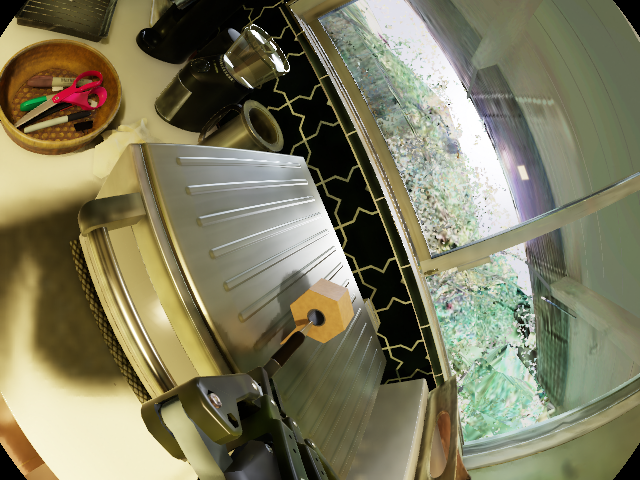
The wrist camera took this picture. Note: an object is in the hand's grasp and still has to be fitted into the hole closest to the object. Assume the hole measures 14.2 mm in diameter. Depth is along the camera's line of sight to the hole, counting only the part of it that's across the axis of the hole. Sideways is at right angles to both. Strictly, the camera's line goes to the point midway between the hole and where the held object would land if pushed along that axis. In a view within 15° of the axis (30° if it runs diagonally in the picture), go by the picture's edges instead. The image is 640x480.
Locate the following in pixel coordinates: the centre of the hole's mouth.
[316, 317]

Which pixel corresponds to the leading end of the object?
[312, 322]

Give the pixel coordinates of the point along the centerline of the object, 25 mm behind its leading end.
[294, 342]

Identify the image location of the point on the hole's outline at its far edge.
[311, 322]

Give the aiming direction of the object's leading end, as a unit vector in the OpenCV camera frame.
[0.54, -0.45, 0.71]

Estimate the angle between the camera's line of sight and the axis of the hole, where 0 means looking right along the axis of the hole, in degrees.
37

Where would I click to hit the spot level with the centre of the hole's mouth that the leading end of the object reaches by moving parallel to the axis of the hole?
[314, 319]

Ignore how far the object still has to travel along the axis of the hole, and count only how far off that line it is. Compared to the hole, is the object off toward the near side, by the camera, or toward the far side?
Toward the far side, 3 mm.

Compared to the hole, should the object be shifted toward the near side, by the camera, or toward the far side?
Toward the near side, 3 mm.

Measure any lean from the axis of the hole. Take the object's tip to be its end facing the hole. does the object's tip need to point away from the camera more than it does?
yes
